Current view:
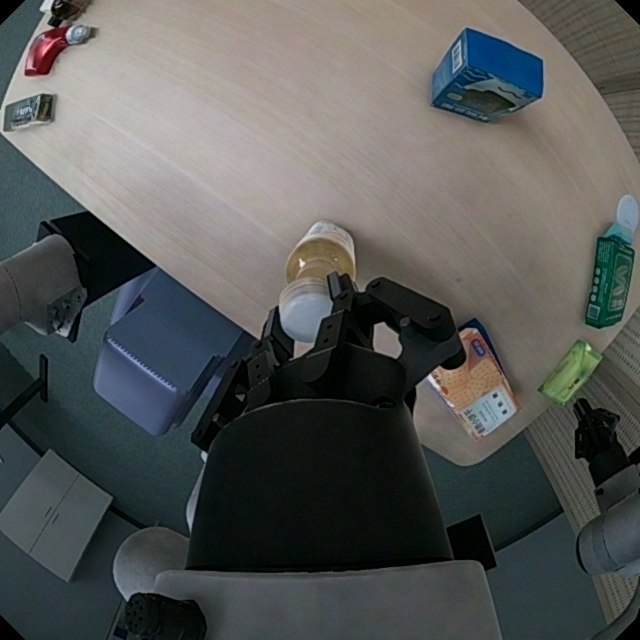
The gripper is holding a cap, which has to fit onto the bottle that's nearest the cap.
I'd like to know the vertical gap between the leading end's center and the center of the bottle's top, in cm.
2.78 cm
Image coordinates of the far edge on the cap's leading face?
(301, 324)
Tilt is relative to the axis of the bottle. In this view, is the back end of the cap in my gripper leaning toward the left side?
No
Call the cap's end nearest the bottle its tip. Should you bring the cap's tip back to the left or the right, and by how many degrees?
The right, 14.4°
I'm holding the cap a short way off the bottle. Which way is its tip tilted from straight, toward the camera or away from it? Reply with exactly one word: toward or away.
toward
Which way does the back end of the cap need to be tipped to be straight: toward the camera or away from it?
The back end needs to be tipped toward the camera.
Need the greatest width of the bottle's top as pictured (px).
46 px
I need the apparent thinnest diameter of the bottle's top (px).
43 px
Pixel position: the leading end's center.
(309, 301)
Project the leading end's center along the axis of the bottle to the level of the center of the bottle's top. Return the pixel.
(312, 288)
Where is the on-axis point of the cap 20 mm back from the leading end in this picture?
(312, 320)
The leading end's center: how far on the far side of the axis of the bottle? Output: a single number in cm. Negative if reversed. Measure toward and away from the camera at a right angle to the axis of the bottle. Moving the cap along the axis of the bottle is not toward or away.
0.00
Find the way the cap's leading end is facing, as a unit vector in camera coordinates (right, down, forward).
[-0.13, -0.64, 0.76]
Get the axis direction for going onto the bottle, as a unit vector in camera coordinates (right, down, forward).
[0.07, -0.42, 0.90]
